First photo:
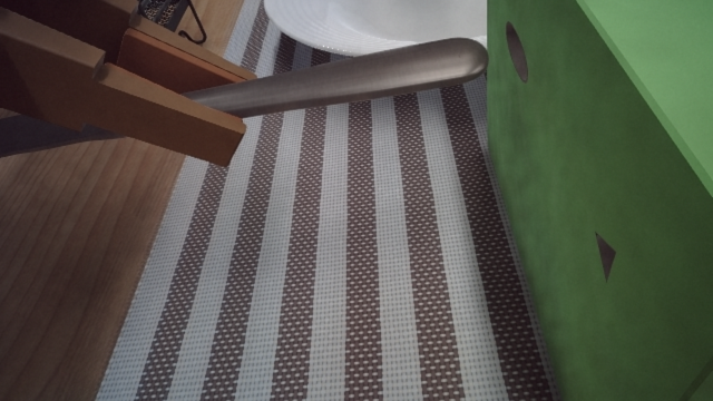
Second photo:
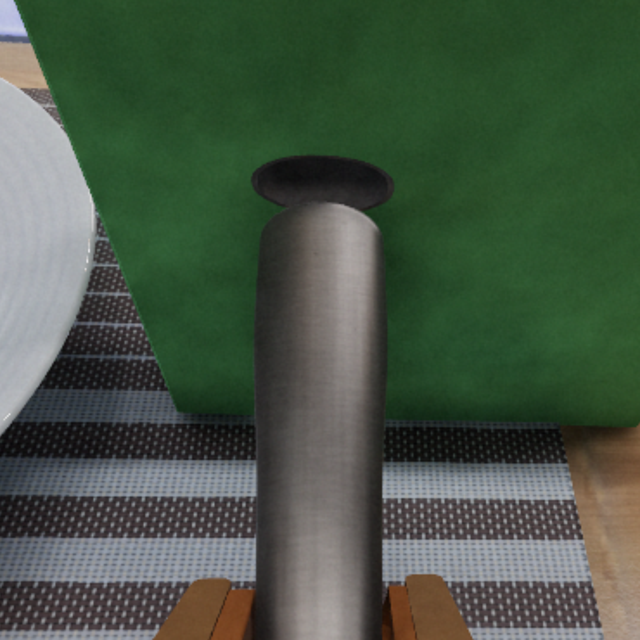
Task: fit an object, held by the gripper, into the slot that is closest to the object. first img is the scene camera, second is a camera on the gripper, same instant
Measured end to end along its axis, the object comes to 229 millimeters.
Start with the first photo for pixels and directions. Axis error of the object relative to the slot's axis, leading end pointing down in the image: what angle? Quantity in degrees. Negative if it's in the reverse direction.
0
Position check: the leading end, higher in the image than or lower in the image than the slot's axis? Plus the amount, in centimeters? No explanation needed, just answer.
Higher, 0.04 cm
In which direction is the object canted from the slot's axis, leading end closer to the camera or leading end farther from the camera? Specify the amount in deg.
Farther, 1 deg
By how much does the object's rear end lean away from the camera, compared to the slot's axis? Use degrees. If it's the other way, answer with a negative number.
-1
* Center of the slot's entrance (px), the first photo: [516, 50]
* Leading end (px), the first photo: [487, 54]
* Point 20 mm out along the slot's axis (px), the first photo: [437, 64]
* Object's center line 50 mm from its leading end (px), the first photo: [300, 88]
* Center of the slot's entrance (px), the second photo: [323, 185]
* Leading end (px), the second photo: [323, 208]
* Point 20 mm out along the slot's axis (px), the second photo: [319, 265]
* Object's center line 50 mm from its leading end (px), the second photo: [317, 463]
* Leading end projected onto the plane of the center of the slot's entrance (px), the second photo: [324, 181]
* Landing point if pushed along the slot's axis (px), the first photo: [516, 49]
